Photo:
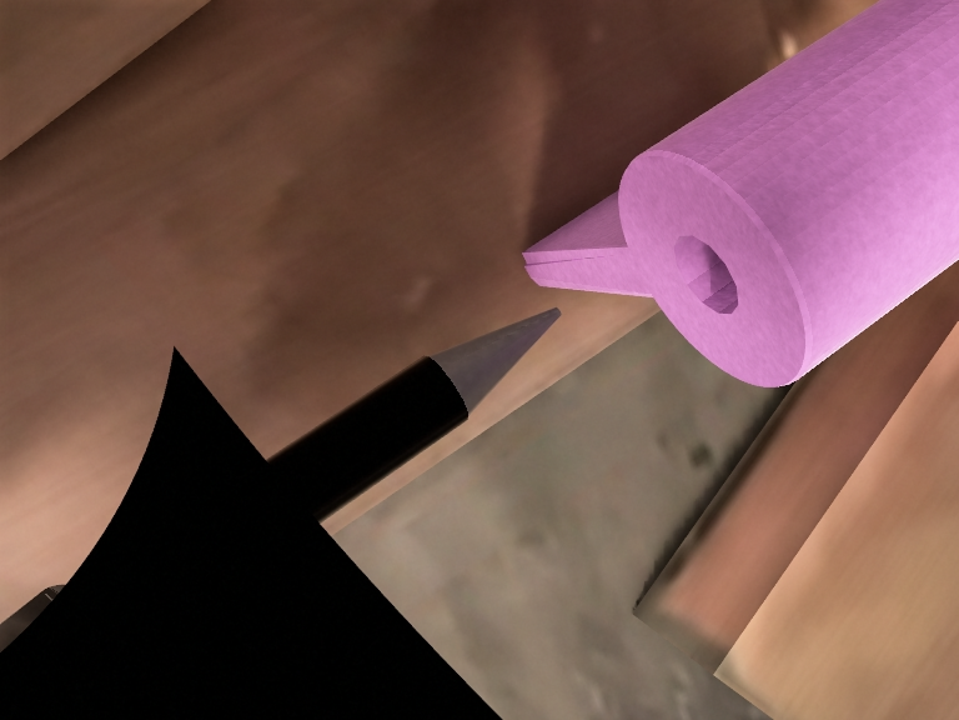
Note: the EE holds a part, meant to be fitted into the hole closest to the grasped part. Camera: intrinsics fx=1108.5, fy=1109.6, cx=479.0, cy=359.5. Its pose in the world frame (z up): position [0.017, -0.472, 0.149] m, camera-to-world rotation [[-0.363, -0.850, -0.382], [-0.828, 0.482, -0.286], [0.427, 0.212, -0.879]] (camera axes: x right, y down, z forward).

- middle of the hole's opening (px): (705,275)
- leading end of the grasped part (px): (558,311)
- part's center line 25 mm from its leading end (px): (352,451)
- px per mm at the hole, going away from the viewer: 4.8
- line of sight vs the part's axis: 71 degrees
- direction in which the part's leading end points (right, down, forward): [0.80, -0.54, 0.25]
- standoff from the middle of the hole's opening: 12.2 mm
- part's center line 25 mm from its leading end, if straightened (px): (352,450)
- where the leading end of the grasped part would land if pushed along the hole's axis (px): (650,248)
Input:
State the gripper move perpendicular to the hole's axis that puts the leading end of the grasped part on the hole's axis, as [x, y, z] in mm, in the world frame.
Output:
[-1.8, -0.1, 8.4]
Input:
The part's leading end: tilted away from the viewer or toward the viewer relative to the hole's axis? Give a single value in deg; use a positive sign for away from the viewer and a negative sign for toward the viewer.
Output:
-1
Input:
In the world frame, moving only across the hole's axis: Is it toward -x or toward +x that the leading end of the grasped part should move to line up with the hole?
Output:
-x
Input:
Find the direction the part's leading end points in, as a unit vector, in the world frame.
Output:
[0.08, -1.00, 0.01]
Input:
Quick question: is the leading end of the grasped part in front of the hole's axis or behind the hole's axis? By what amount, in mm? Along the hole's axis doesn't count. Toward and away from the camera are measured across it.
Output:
behind, 6.7 mm
